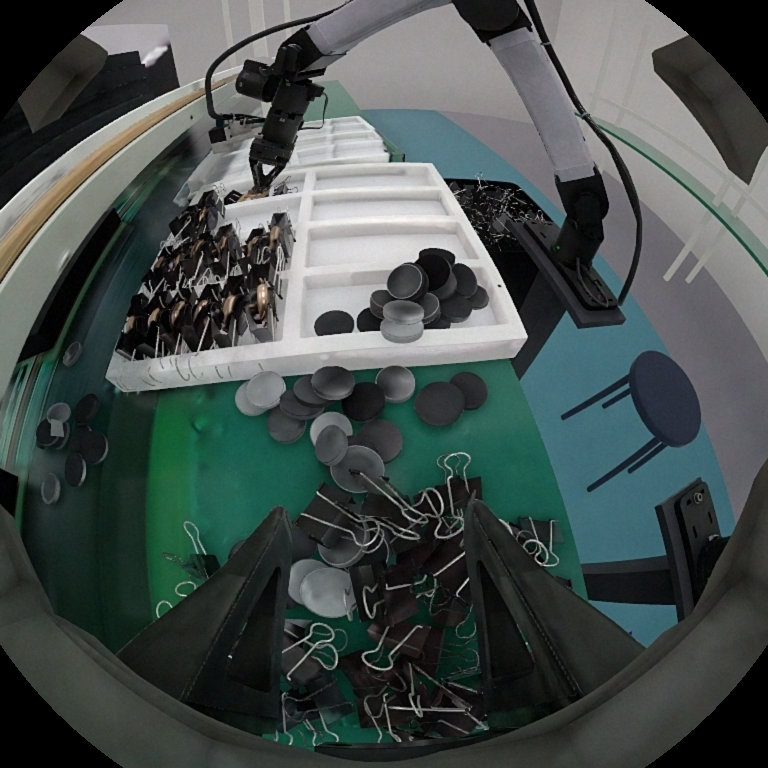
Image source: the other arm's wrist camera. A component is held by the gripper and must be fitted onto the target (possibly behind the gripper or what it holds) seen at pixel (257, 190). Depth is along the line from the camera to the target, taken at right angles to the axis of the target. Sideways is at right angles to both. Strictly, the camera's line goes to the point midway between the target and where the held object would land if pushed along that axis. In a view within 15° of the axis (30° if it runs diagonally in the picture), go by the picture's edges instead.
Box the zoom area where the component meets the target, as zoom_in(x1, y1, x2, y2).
zoom_in(200, 140, 300, 240)
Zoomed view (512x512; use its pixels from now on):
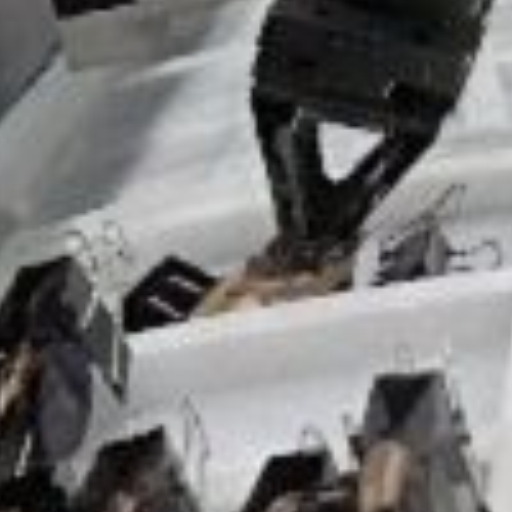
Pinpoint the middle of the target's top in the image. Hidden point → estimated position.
[296, 256]
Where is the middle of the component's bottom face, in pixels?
[316, 253]
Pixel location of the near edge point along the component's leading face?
[320, 270]
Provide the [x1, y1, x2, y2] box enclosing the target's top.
[243, 232, 350, 282]
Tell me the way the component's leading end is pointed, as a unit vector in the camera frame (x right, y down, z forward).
[-0.02, 0.50, 0.87]
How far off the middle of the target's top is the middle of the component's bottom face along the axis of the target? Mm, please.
2 mm
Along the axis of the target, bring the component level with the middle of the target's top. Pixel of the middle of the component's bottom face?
[317, 258]
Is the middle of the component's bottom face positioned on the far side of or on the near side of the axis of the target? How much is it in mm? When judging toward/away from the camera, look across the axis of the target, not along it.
Hard to tell from this view: somewhere between 11 mm to the near side and 10 mm to the far side. A closer look or another angle would help.
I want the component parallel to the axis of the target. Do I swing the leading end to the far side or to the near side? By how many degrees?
0°
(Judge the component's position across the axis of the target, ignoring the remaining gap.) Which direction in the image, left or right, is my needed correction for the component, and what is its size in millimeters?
Left, 7 mm
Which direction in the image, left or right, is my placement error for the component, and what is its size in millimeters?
Right, 7 mm
